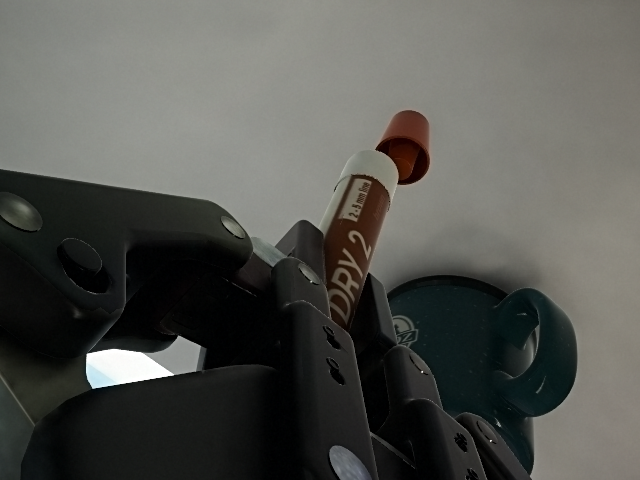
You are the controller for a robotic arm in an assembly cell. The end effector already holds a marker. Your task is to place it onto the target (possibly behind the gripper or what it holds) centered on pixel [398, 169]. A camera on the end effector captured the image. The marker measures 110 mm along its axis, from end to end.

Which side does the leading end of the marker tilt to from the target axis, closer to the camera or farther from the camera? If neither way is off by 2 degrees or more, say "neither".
farther
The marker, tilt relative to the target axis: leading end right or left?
right
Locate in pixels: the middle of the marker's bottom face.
[371, 173]
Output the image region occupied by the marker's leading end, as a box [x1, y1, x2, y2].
[345, 148, 398, 196]
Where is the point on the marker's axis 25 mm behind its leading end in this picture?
[356, 213]
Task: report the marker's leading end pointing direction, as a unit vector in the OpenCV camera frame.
[0.24, -0.56, 0.79]
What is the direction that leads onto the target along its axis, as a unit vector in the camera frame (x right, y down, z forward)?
[0.22, -0.60, 0.77]
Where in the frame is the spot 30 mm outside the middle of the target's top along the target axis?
[386, 223]
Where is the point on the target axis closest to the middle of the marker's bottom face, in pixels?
[397, 176]
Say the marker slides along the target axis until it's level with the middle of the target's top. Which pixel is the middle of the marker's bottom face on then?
[373, 166]
